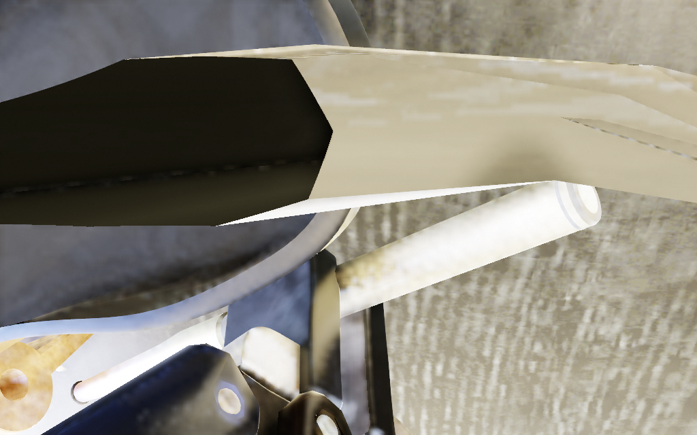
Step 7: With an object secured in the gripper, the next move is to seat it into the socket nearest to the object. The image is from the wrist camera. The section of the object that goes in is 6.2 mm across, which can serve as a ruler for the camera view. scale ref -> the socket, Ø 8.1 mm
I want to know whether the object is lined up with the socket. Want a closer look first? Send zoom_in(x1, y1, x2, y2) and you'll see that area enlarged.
zoom_in(0, 175, 260, 435)
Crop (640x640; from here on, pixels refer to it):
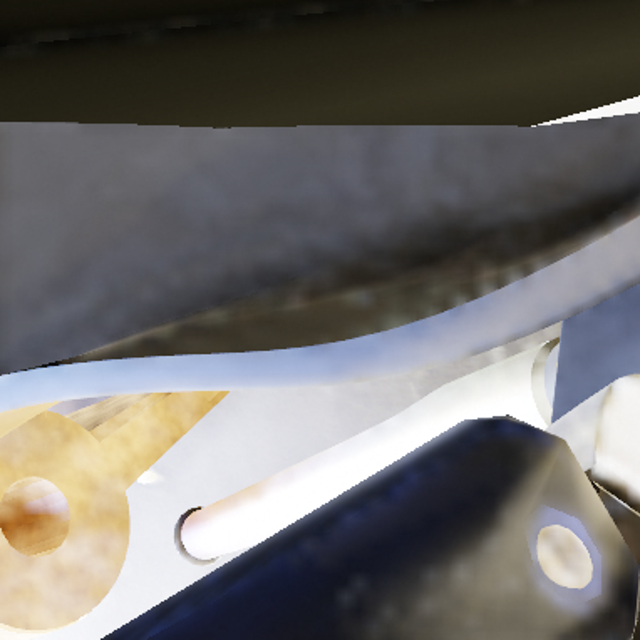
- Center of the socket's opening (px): (35, 516)
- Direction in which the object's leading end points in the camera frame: [-0.74, 0.34, 0.58]
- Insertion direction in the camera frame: [-0.82, 0.32, 0.48]
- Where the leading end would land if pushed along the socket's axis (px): (136, 557)
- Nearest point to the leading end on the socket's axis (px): (97, 494)

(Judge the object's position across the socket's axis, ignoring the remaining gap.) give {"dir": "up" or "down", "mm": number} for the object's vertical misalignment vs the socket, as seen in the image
{"dir": "down", "mm": 7.3}

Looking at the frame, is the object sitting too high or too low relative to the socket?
Too low

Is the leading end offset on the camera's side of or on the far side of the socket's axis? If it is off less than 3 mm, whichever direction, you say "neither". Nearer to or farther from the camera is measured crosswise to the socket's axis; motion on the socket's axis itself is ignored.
Far side

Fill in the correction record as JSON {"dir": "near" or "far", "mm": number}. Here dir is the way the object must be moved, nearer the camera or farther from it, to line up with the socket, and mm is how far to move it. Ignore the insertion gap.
{"dir": "near", "mm": 10.1}

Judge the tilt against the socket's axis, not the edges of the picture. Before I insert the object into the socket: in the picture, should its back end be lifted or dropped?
Dropped

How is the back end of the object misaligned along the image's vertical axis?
Tilted up

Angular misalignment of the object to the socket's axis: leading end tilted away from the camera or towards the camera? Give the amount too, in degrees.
Away, 7.3 degrees
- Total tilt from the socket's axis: 7.6 degrees
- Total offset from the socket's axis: 12.5 mm
